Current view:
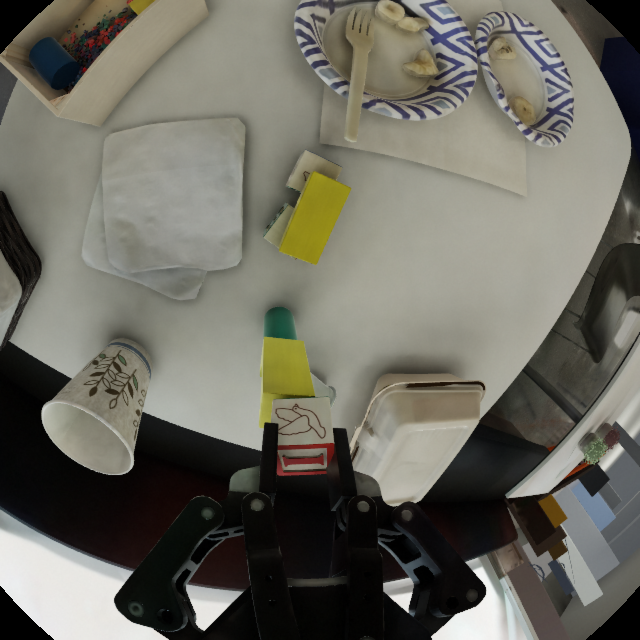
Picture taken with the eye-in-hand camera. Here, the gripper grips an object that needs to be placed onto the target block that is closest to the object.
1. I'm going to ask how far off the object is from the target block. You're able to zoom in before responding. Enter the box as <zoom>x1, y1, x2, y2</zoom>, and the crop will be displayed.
<zoom>240, 360, 390, 510</zoom>
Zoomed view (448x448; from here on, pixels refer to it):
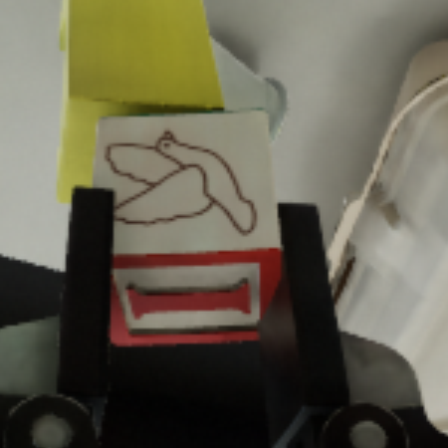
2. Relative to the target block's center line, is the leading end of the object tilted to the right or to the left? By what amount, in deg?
Right, 6°
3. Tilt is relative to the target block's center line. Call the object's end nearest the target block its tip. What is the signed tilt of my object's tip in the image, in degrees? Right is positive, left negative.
6°
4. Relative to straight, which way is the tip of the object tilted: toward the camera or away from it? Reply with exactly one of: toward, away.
toward
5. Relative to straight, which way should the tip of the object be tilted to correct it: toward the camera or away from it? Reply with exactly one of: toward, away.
away
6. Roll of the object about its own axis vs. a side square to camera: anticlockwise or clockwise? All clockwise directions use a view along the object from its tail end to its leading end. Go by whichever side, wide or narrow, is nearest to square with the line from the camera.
Anticlockwise
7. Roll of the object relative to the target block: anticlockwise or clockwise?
Anticlockwise
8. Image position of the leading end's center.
(187, 166)
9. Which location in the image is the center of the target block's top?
(137, 159)
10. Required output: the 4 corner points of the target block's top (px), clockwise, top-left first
(67, 97), (227, 107), (199, 212), (55, 205)
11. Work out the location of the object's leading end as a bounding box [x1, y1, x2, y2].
[96, 107, 268, 215]
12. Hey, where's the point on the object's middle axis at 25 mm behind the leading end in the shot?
(189, 278)
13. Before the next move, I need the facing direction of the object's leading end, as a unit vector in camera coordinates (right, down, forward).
[-0.05, -0.52, 0.85]
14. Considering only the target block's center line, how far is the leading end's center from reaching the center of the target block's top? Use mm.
5 mm
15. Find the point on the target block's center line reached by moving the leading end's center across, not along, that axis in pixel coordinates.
(139, 178)
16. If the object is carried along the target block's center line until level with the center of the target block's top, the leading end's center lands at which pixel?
(184, 147)
